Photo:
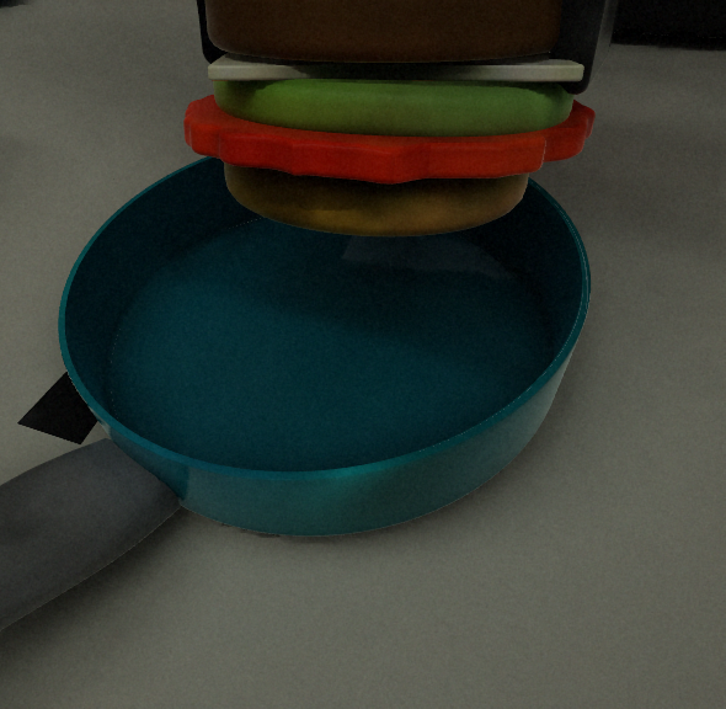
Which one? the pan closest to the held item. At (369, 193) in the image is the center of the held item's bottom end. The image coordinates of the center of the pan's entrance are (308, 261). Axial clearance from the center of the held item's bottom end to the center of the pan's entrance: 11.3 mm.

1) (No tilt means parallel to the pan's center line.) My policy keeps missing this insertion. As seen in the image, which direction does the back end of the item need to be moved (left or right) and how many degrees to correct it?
Left, 7 degrees
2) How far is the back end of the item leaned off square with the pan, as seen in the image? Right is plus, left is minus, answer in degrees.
7°
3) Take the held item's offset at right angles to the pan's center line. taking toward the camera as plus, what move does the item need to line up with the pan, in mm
+6.7 mm
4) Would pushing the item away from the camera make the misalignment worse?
Yes
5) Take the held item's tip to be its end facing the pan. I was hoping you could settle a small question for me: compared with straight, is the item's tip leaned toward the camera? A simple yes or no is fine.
Yes
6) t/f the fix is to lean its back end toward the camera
true
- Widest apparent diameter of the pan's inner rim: 520 px
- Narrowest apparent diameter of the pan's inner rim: 332 px
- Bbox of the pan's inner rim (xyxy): [66, 132, 581, 468]
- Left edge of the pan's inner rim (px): (70, 285)
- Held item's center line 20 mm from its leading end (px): (376, 94)
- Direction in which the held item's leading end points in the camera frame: [0.01, 0.87, 0.50]
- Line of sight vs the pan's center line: 52°
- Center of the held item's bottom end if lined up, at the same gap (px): (303, 218)
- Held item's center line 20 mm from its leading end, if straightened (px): (365, 105)
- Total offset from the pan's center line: 15.8 mm
